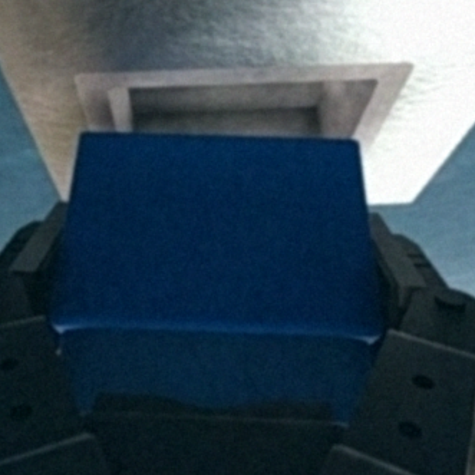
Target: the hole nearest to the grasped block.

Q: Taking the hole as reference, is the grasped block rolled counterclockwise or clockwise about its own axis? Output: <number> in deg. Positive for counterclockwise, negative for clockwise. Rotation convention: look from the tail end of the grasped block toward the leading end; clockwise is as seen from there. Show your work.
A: Across its leading end, its midline runs from (98, 183) to (336, 191)
Matched to the hole, that would run from (98, 182) to (335, 192)
So it's rolled about 1° counterclockwise
Answer: 1
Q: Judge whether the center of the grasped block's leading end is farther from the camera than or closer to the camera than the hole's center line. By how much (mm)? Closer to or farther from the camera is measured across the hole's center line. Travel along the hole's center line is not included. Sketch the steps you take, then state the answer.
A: Leading end at (216, 187), hole at (236, 144)
Gap along the axis ≈ 11.7 mm
Pushed straight in, it lands at (214, 147)
Its miss has a component of 0.9 px farther from the camera
Scale that way ≈ 1.59 px/mm
Offset = 0.9 / 1.59 = 0.6 mm
Answer: Farther, 0.6 mm
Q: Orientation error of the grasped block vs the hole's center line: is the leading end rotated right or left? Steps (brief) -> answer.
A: Leading end at (216, 187)
30 mm back along its center line: (214, 309)
If it were straight, that would be at (225, 309)
The difference has a component of 10.9 px left
At about 4.24 px/mm, that's 10.9 / 4.24 = 2.6 mm
Its tail end leans asin(2.6 / 30) = 5° that way, so its leading end points right
Answer: Right
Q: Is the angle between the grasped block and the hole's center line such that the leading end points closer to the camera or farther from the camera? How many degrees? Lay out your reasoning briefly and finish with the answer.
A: If it were straight, the grasped block would be seen about 68° from end-on
It's seen about 69° from end-on
Its tail end leans 69 - 68 = 1° farther from the camera, so its leading end points closer to the camera
Answer: Closer, 1°
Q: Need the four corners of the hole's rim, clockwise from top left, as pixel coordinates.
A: (106, 88), (380, 78), (330, 184), (130, 193)
